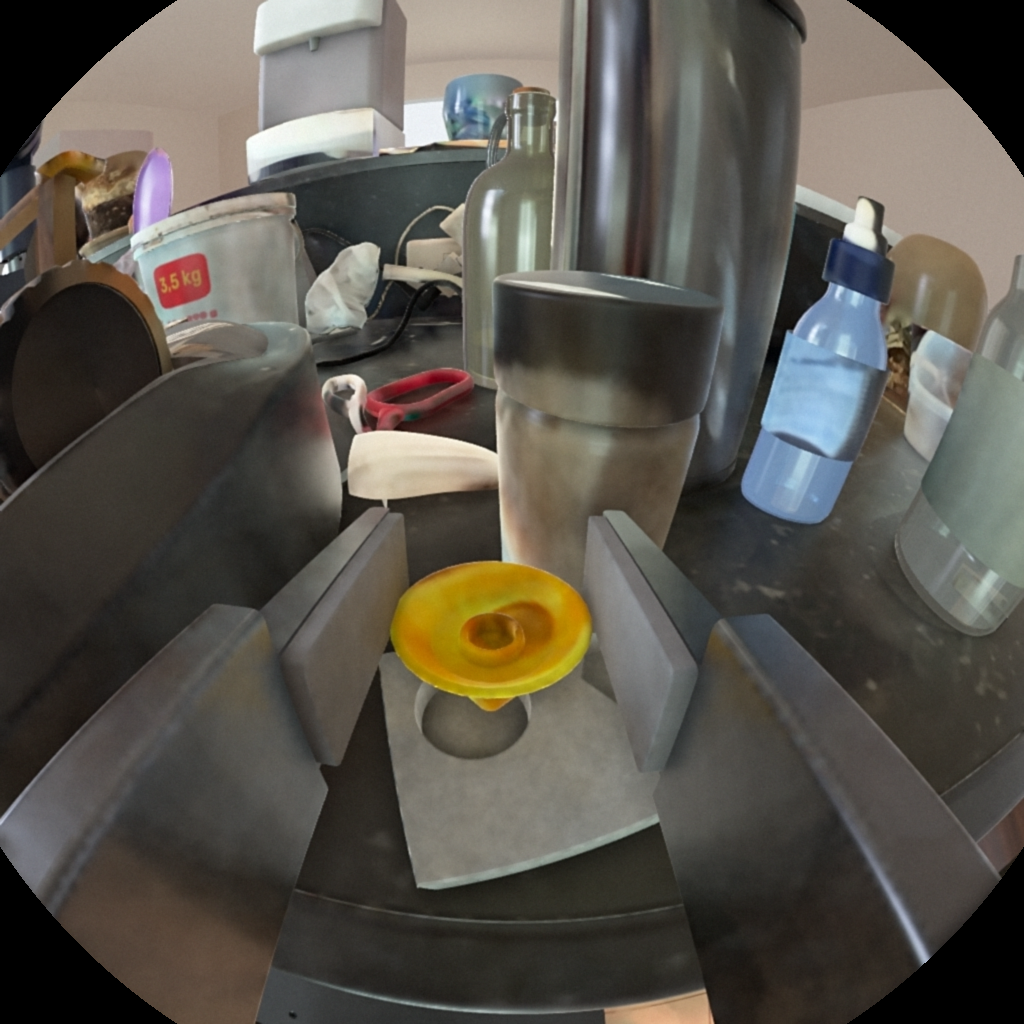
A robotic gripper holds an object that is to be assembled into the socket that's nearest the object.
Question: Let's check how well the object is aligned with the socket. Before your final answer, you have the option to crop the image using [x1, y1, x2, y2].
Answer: [320, 570, 620, 870]
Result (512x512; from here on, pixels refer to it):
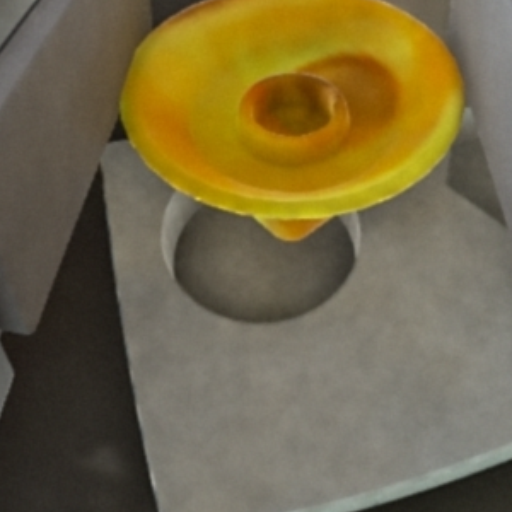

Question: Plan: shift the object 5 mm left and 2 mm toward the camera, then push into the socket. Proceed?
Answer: No. Swing the object's top 11° toward the camera, pivoting on its lower end. Then make that move, and push it straight in.
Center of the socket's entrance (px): (260, 231)
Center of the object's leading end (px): (293, 181)
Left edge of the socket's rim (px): (160, 235)
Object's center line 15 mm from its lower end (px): (292, 92)
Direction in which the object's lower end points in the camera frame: [-0.02, 0.89, 0.45]
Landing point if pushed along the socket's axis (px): (294, 216)
